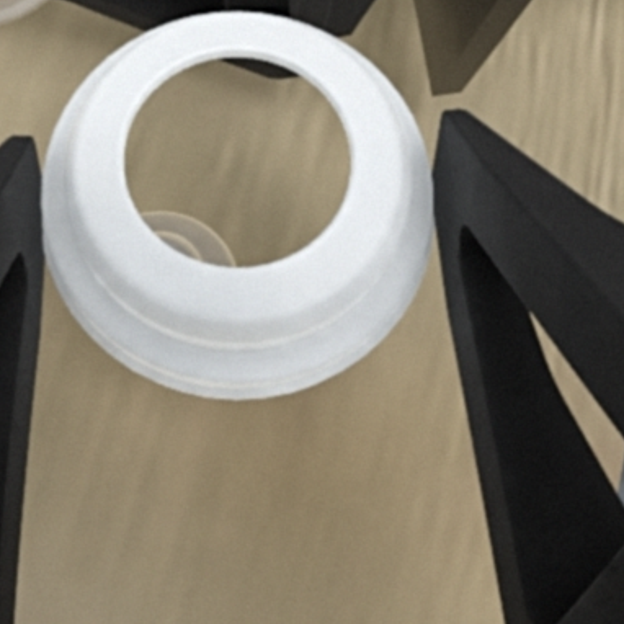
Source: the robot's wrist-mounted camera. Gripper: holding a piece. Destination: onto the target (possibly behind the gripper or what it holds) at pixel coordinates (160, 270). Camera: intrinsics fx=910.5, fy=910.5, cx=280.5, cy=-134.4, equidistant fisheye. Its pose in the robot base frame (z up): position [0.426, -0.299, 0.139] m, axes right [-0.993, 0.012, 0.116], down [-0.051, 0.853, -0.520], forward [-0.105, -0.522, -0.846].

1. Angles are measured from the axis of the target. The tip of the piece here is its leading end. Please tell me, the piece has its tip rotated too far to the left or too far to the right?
Too far to the right.
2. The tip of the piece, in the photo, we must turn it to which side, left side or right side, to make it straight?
left
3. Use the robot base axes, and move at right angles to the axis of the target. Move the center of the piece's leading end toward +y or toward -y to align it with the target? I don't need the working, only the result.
+y
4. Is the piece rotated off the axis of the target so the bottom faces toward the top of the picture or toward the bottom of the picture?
Down
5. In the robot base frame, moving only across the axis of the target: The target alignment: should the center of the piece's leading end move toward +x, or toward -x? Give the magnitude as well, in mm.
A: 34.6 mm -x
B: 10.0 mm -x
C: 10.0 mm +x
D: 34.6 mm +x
C
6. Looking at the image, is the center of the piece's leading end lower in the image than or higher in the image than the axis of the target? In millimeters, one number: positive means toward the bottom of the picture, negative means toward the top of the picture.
-8.2
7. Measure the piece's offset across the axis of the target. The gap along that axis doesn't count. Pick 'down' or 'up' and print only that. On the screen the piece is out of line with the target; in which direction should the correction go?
down
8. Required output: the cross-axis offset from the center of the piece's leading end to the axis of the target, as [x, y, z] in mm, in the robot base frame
[10.0, 8.1, 0.0]
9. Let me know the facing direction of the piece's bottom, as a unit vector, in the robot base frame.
[-0.07, 0.07, -1.00]
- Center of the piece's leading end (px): x=237, y=206
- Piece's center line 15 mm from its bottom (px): x=237, y=176
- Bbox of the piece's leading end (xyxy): [43, 31, 430, 399]
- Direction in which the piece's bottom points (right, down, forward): [-0.05, 0.58, 0.81]
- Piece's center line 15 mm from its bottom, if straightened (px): x=246, y=184
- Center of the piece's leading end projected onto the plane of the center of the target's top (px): x=233, y=216
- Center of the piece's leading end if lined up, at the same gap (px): x=159, y=264
